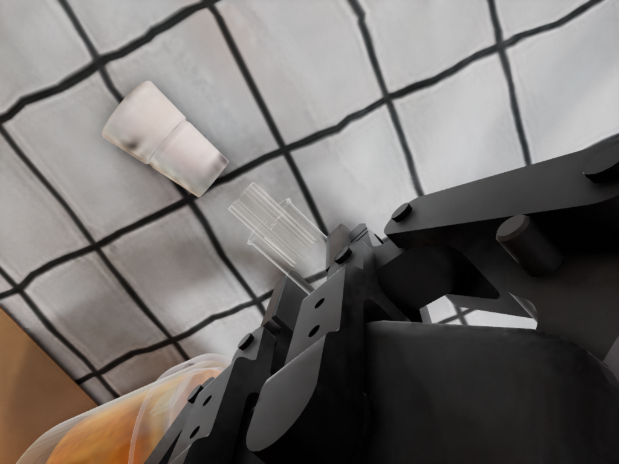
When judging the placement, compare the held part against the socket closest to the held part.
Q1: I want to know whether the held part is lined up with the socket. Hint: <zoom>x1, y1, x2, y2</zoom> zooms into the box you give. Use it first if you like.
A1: <zoom>200, 110, 370, 280</zoom>
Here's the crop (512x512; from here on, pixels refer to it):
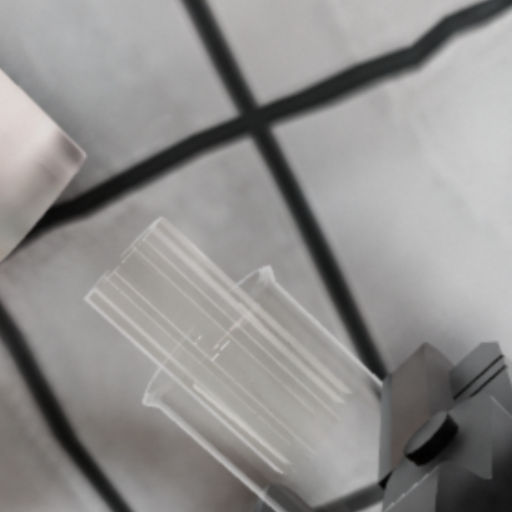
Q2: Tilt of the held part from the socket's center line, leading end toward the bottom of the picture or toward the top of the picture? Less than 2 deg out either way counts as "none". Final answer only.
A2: up
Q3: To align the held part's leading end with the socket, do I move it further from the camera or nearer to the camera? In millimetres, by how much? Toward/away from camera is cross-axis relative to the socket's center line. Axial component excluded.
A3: Can't tell exactly from this view: somewhere between 12.0 mm nearer and 3.0 mm further. I'd look again from closer, or from another side.
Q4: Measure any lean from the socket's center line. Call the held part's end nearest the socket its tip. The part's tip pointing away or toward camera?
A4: away
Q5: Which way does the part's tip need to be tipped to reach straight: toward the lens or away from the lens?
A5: Toward the lens, by 4°.
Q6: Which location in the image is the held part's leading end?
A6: (123, 257)
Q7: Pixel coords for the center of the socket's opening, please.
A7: (42, 210)
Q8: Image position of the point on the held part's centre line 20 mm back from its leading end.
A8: (255, 378)
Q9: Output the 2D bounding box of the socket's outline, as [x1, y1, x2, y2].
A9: [1, 161, 83, 259]
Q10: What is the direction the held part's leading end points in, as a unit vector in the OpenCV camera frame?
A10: [-0.71, -0.66, -0.23]
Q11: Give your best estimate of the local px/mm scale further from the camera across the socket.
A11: 0.5
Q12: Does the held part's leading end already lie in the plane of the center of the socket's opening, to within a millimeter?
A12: no
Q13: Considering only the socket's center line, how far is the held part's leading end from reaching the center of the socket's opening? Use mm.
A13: 10.0 mm
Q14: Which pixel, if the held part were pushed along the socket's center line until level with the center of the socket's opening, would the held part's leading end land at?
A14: (49, 198)
